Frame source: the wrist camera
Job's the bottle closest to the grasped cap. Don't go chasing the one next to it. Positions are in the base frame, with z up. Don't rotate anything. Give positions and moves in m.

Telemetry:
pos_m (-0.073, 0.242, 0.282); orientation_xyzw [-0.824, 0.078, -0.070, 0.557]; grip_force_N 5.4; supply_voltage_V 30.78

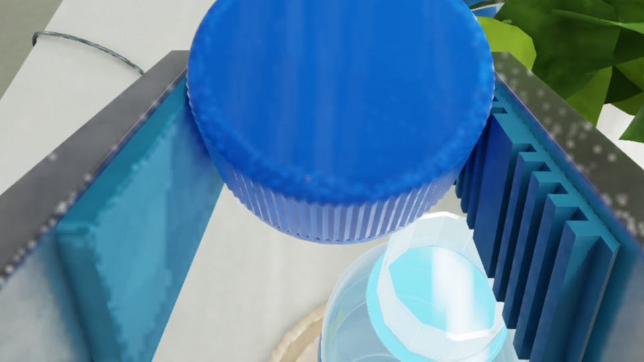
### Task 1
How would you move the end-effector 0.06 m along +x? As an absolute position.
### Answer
(-0.013, 0.242, 0.282)
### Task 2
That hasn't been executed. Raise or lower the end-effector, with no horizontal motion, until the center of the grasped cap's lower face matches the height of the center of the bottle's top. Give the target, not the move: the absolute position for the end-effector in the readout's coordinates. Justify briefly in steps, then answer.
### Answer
Now at (-0.073, 0.242, 0.282)
Move by (0.000, 0.000, -0.059)
x: -0.073 + 0.000 = -0.073
y: 0.242 + 0.000 = 0.242
z: 0.282 - 0.059 = 0.223
=> (-0.073, 0.242, 0.223)
